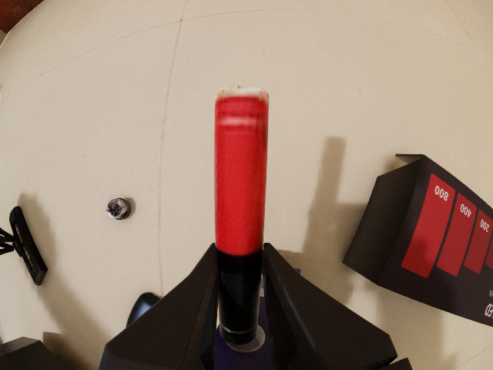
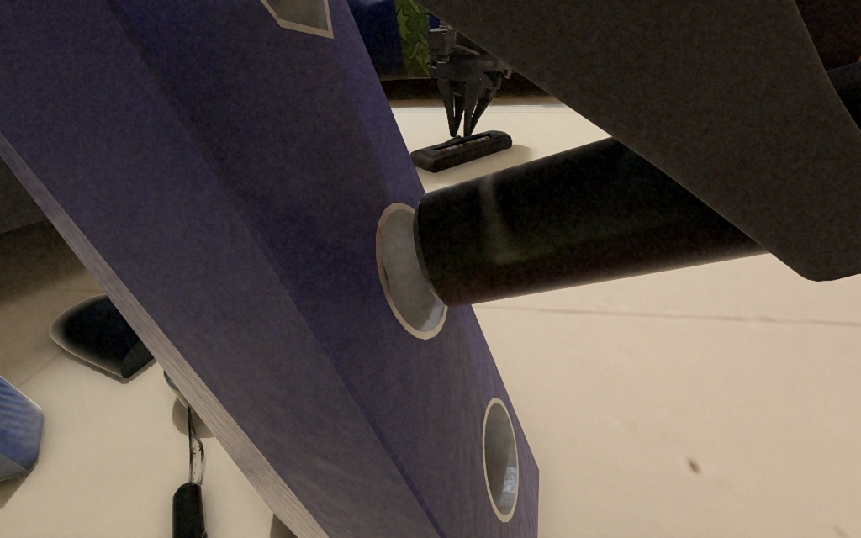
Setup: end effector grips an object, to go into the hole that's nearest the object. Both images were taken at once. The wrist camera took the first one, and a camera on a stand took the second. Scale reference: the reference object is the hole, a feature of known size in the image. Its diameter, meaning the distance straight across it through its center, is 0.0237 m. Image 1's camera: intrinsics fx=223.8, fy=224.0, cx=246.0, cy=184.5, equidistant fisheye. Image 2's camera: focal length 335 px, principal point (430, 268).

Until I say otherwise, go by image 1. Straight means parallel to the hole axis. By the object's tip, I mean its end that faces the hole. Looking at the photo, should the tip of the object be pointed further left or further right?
It should be pointed further left.
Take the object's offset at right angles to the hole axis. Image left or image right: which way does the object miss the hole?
Image left
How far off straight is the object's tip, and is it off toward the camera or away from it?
4°, toward the camera
